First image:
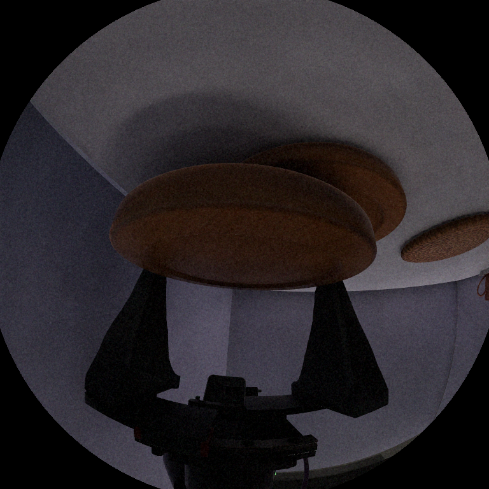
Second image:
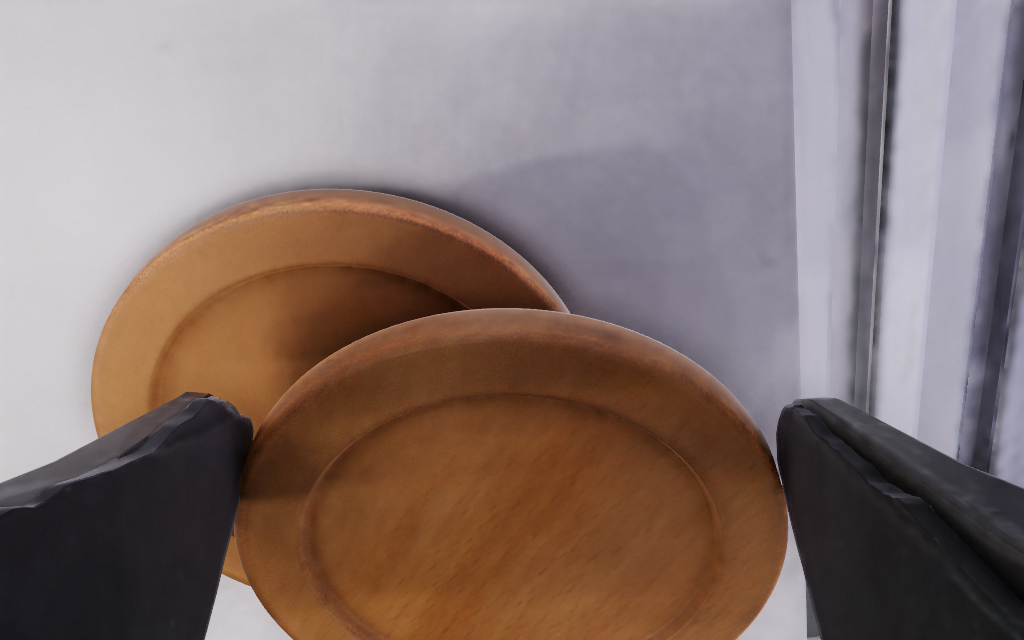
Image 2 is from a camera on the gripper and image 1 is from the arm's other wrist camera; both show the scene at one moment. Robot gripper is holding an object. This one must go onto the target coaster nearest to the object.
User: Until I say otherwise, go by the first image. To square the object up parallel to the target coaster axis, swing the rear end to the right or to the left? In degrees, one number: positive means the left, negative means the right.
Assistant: 2
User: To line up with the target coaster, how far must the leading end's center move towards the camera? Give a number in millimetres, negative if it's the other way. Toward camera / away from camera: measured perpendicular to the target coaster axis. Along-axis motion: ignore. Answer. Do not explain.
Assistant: -13
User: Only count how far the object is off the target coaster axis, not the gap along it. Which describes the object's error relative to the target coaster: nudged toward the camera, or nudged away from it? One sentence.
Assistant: It's nudged toward the camera.
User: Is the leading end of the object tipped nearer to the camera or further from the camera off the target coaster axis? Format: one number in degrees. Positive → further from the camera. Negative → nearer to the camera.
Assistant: 3
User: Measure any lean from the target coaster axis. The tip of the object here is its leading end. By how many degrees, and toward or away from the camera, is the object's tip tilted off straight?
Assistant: 3 degrees, away from the camera.
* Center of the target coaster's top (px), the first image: (309, 230)
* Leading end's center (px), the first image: (243, 255)
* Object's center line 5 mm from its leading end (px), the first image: (242, 268)
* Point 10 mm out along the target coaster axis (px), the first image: (310, 251)
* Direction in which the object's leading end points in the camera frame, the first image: [0.06, -0.93, 0.37]
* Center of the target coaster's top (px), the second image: (348, 435)
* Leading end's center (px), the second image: (511, 523)
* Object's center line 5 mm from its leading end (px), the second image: (511, 546)
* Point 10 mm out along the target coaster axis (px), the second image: (340, 471)
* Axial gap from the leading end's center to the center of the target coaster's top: 16 mm
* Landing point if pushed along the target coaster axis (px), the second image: (510, 463)
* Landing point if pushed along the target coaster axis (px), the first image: (246, 217)
